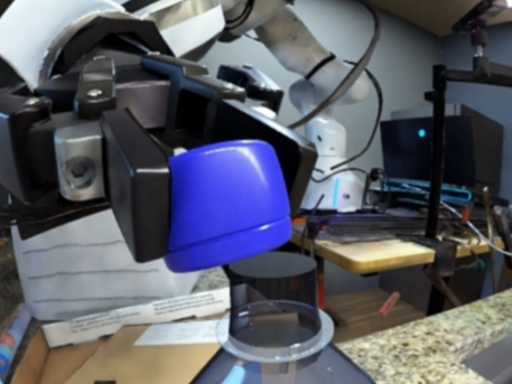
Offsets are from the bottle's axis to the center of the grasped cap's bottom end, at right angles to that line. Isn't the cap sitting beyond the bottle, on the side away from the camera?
No
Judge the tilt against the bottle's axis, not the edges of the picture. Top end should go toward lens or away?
toward
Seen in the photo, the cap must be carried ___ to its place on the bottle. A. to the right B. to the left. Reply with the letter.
A
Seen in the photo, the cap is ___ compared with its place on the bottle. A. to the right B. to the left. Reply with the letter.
B
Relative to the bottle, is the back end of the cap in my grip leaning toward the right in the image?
No
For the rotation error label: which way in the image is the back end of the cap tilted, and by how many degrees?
Left, 12°
